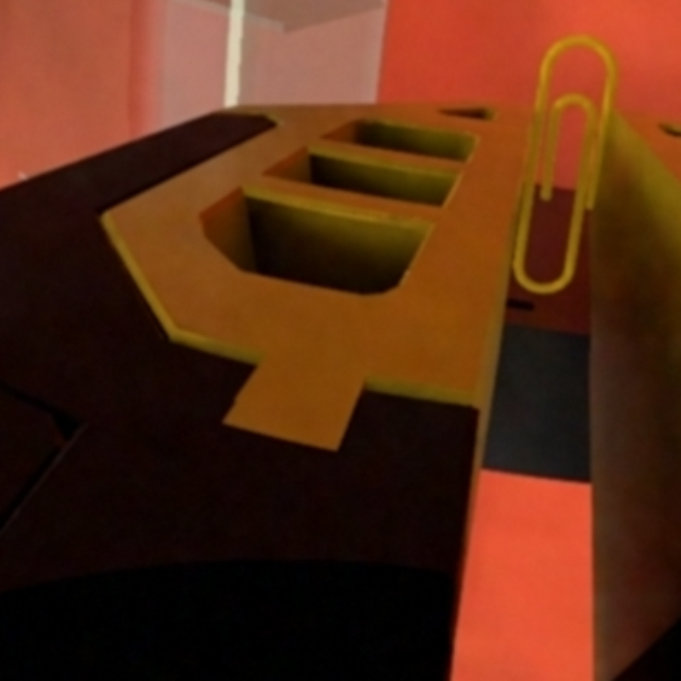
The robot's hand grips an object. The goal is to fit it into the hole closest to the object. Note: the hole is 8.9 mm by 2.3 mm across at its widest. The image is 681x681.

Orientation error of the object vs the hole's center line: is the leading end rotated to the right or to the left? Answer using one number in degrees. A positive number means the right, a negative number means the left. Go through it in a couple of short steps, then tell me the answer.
Leading end at x=540, y=292
30 mm back along its center line: x=571, y=75
If it were straight, that would be at x=577, y=74
The difference has a component of 6.0 px to the left
At about 8.56 px/mm, that's 6.0 / 8.56 = 0.7 mm
Its rear end leans asin(0.7 / 30) = 1° that way, so its leading end points to the right
So: 1

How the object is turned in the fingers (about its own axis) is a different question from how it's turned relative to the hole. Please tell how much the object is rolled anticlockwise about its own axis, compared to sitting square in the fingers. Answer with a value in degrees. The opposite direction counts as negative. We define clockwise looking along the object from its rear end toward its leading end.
-1

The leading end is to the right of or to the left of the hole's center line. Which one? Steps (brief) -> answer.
Leading end at x=540, y=292, hole at x=502, y=301
Gap along the axis ≈ 2.6 mm
Pushed straight in, it lands at x=537, y=308
Its miss has a component of 35.9 px to the right
Scale that way ≈ 7.59 px/mm
Offset = 35.9 / 7.59 = 4.7 mm
So: right

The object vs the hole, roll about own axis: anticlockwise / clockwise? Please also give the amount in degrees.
anticlockwise, 3 deg

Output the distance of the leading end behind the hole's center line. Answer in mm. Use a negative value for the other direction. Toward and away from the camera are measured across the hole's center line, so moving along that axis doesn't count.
-0.2

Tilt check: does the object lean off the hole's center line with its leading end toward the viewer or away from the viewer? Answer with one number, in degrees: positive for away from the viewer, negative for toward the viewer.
1
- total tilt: 2 deg
